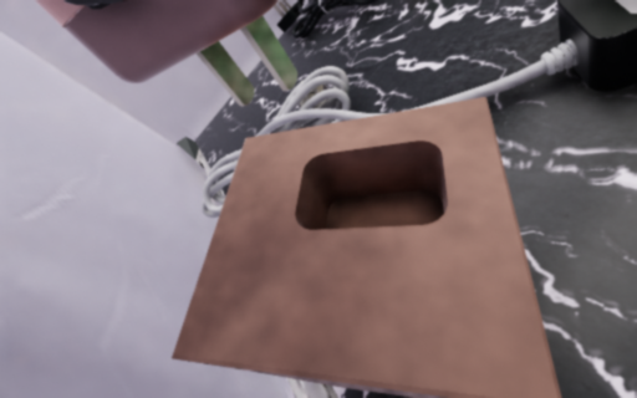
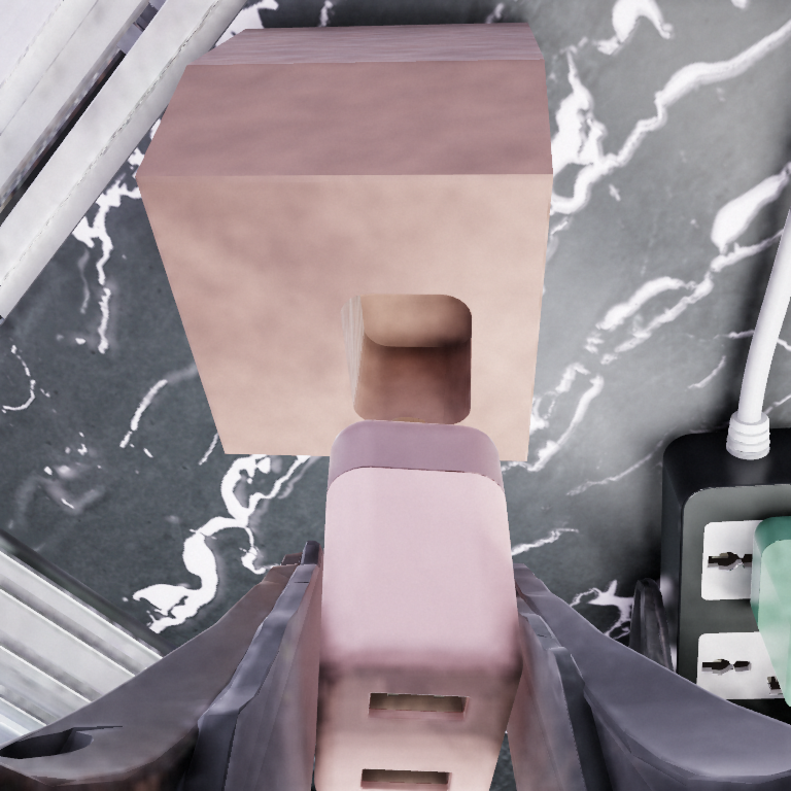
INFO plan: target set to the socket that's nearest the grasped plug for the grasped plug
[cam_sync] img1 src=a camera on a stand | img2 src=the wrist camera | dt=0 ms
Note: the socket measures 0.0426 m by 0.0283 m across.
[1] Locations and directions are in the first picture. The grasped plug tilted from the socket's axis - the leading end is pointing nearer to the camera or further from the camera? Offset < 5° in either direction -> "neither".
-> nearer

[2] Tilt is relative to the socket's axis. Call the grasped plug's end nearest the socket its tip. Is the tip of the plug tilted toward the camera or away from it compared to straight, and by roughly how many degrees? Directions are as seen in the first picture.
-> Toward the camera, 9°

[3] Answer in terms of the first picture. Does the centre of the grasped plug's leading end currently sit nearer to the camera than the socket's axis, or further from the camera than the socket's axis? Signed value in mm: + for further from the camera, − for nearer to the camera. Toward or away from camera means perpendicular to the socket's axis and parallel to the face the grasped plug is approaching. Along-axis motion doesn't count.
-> 8

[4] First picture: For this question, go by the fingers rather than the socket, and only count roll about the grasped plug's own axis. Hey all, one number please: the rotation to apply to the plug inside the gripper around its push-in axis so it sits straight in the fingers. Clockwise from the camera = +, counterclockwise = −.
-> -8°

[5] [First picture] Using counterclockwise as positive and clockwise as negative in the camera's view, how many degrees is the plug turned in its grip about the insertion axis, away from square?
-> -8°

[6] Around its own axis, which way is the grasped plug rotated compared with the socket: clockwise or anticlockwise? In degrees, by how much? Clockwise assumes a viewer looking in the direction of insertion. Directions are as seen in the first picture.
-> clockwise, 7°

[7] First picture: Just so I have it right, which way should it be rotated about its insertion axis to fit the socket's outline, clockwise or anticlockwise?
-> Anticlockwise

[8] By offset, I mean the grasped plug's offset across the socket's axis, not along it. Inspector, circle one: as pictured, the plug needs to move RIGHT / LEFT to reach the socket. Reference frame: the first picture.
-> Right

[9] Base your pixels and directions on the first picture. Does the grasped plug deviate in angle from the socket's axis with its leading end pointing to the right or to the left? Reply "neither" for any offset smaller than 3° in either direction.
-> right

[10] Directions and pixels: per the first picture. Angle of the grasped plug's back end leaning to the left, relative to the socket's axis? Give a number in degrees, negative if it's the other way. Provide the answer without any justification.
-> 7

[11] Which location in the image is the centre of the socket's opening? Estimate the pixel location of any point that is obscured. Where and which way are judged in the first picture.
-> (366, 184)

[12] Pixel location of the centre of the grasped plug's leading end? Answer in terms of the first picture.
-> (270, 93)

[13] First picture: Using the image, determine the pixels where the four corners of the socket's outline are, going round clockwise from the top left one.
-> (305, 156), (440, 137), (450, 223), (291, 230)

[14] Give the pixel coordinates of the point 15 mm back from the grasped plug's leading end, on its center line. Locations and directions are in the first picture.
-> (223, 29)

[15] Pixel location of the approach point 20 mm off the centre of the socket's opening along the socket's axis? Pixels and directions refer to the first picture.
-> (348, 136)

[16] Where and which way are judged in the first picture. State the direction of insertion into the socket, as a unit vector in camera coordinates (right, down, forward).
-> [0.33, 0.53, 0.78]

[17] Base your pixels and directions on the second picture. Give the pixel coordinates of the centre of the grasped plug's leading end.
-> (405, 445)

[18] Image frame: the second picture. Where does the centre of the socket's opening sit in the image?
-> (408, 364)

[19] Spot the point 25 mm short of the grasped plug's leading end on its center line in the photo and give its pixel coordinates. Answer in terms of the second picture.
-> (407, 544)

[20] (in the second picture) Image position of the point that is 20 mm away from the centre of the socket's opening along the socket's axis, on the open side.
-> (402, 432)

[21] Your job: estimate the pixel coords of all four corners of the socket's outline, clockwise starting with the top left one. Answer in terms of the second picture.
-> (337, 293), (472, 294), (470, 426), (355, 423)

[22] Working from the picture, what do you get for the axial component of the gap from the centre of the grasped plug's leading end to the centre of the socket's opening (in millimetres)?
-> 35 mm

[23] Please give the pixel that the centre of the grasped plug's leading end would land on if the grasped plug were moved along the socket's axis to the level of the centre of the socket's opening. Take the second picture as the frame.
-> (416, 319)

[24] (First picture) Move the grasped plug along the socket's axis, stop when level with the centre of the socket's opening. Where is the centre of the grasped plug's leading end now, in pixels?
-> (321, 182)
